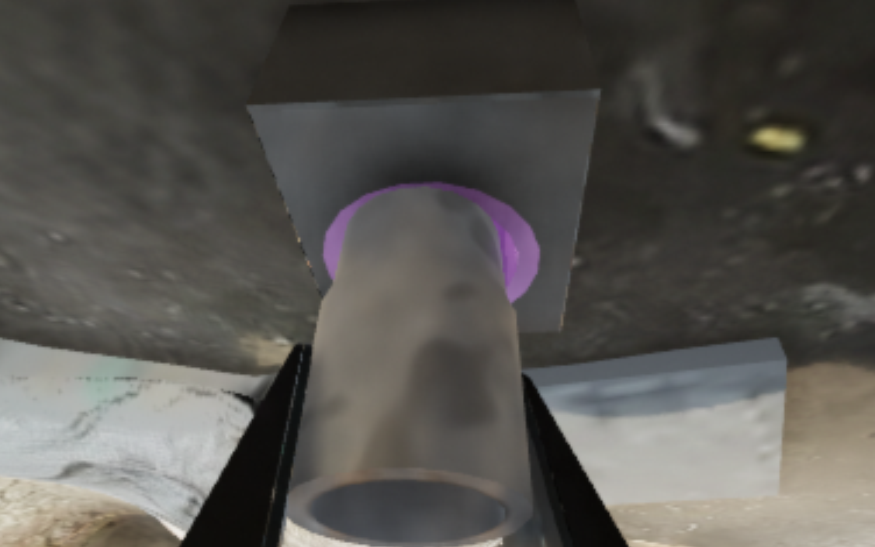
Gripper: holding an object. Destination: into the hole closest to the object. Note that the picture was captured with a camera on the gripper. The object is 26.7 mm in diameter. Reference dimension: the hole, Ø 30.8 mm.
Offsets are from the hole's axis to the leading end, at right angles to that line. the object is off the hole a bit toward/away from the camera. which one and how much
toward, 12.3 mm
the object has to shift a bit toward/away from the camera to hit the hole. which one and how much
away, 12.3 mm
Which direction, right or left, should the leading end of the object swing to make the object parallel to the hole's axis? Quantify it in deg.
Right, 1°
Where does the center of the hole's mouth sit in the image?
[431, 263]
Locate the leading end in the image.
[422, 245]
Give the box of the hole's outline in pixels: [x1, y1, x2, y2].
[344, 200, 517, 313]
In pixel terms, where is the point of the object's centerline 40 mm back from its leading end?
[408, 515]
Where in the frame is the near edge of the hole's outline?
[435, 200]
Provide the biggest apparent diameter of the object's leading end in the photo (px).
154 px
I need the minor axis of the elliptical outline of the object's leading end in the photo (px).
105 px
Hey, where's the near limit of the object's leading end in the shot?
[425, 186]
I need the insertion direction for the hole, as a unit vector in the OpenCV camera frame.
[0.02, -0.76, 0.65]
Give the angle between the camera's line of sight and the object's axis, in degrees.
47°
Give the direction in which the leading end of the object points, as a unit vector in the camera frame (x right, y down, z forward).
[0.01, -0.75, 0.66]
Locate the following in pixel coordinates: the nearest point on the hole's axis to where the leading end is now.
[430, 293]
